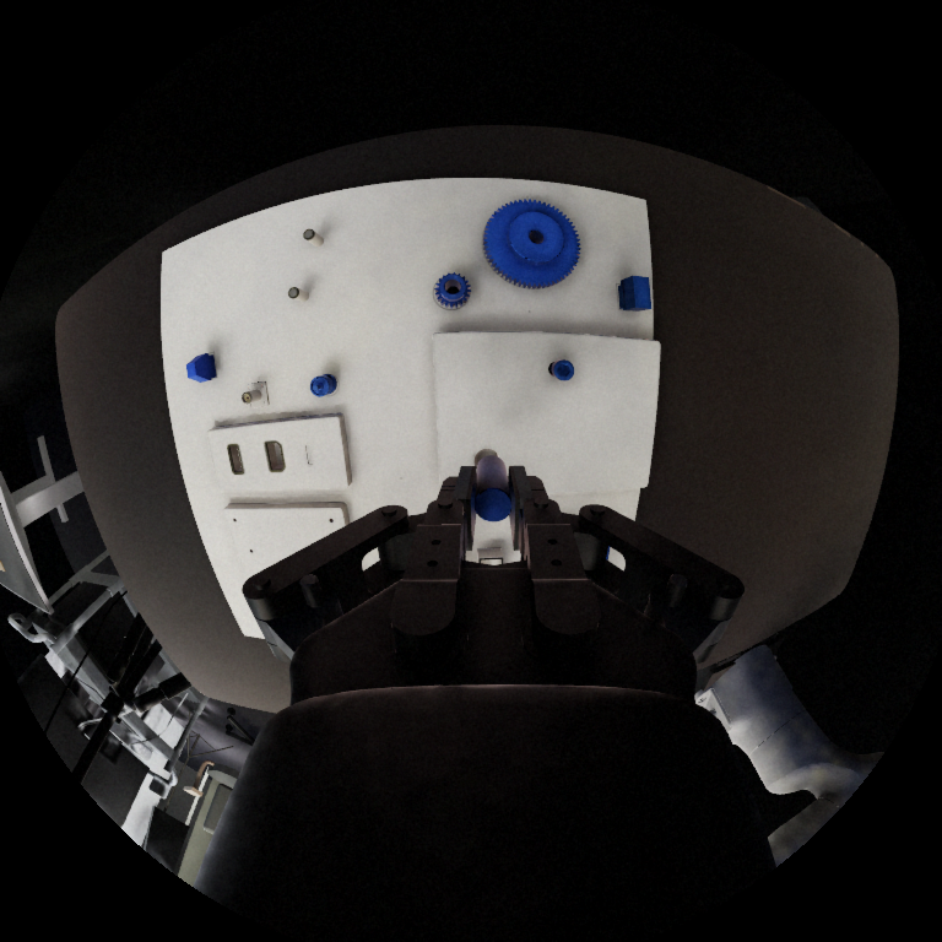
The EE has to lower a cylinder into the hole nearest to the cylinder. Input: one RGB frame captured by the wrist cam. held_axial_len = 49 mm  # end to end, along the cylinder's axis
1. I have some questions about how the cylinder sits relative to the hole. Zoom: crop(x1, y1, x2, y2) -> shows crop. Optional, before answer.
crop(420, 400, 550, 530)
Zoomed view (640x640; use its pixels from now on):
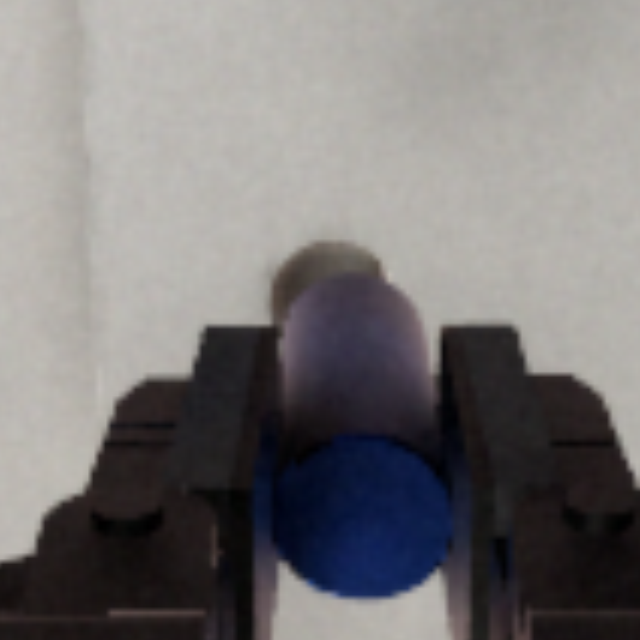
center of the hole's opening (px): [332, 303]
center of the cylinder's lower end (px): [354, 339]
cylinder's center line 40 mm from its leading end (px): [363, 478]
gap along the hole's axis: 33 mm
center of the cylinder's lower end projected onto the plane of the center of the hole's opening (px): [329, 257]
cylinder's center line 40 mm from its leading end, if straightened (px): [398, 485]
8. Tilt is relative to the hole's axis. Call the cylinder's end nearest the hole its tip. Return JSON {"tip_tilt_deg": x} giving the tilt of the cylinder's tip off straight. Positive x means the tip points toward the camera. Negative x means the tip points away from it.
{"tip_tilt_deg": -2}
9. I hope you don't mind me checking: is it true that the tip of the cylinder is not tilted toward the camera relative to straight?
Yes
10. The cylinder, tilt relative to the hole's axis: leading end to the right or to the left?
right
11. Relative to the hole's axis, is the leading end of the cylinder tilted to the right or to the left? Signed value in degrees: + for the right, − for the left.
4
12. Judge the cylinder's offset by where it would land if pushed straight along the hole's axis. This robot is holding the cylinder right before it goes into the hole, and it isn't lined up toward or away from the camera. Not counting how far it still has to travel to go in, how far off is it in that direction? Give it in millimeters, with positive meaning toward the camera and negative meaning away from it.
+6 mm
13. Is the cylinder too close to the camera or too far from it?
Too close
